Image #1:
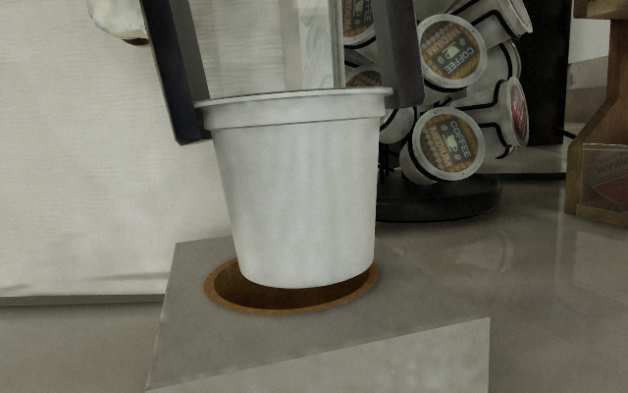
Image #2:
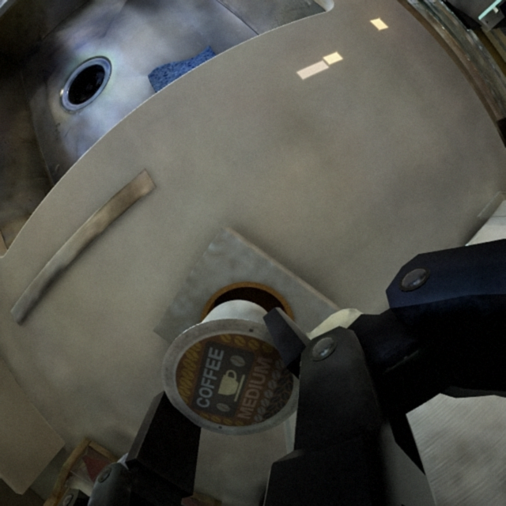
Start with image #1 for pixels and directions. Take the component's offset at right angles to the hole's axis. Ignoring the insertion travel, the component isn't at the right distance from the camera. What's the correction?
Move it farther from the camera.
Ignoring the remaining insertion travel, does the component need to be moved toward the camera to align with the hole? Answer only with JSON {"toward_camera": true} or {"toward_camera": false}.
{"toward_camera": false}
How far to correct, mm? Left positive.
4 mm
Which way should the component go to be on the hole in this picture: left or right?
left
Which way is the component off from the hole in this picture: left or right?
right
